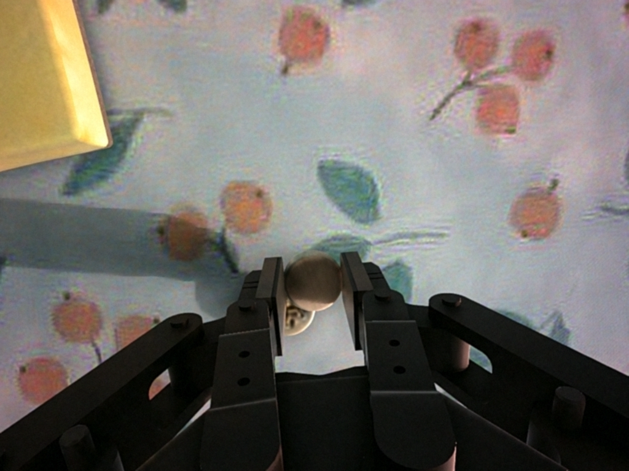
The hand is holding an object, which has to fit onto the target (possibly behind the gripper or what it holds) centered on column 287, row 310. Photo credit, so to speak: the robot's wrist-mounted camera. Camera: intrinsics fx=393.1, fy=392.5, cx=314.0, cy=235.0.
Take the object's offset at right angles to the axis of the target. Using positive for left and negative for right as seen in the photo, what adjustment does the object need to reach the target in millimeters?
+13 mm

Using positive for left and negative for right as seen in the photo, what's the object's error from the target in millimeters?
-13 mm

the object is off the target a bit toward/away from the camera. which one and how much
toward, 13 mm

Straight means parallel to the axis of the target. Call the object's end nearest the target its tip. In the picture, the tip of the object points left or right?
right
